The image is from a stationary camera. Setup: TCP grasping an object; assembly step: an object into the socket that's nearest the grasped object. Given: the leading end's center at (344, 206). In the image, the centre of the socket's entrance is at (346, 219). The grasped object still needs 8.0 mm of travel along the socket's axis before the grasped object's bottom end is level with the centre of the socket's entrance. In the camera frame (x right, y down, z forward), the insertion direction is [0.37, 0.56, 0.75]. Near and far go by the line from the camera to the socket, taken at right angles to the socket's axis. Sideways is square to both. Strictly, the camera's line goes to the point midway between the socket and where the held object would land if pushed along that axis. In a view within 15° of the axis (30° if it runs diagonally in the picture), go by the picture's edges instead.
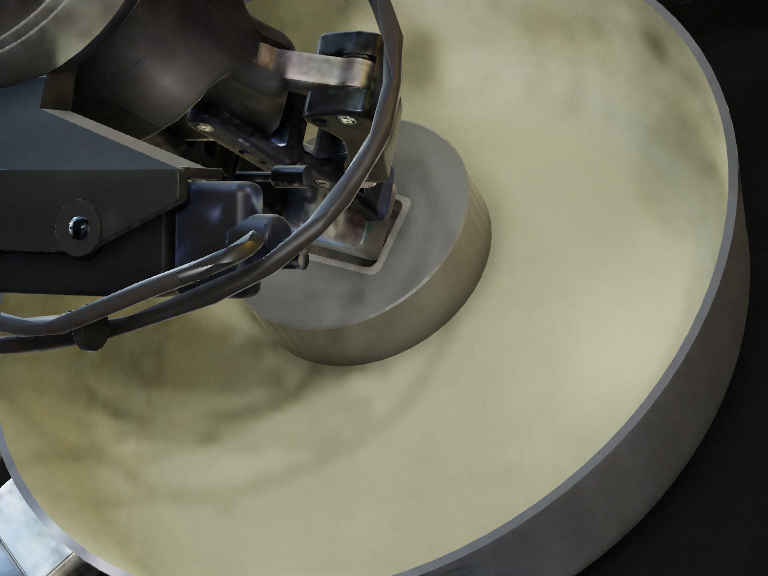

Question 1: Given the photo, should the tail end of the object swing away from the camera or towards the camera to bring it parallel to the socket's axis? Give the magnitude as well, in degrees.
away, 15°
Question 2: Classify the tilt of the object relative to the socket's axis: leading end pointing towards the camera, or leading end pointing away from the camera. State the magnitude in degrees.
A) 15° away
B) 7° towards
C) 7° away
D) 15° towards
A
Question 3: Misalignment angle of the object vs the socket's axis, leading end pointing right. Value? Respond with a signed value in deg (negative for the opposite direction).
+12
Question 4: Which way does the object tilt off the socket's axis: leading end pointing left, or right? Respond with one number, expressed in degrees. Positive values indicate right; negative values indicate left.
+12
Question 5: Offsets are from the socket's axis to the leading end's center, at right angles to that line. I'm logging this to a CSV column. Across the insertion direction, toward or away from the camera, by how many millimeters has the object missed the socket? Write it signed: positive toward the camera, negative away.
1.9
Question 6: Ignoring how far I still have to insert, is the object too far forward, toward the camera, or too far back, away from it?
It's too far forward.
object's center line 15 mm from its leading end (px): (326, 194)
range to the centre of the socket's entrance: 65.6 cm
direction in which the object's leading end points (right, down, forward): [0.42, 0.25, 0.87]
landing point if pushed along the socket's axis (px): (353, 219)
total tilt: 19°
